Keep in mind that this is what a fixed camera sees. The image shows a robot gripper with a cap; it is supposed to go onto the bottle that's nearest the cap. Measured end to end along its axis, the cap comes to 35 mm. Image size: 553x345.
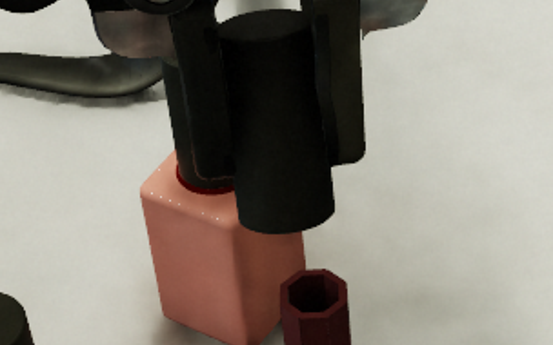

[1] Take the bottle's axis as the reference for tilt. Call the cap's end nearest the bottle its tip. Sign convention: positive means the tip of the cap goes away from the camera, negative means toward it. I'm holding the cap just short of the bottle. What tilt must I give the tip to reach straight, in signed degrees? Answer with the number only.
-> 20

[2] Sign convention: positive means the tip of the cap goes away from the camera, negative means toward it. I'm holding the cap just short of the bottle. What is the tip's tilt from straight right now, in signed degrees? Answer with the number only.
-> -20

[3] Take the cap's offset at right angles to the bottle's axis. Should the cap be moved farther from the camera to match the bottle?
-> No

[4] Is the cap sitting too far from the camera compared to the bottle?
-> Yes

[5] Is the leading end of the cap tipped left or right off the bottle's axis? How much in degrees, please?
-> Right, 1°

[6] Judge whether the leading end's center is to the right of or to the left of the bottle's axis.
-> Left
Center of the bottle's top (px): (313, 293)
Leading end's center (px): (286, 214)
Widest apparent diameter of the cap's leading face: 97 px
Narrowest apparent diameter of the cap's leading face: 40 px
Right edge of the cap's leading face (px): (335, 208)
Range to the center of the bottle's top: 29.2 cm

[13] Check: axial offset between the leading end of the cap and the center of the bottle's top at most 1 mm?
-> No
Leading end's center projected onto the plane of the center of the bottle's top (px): (294, 281)
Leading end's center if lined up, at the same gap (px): (306, 226)
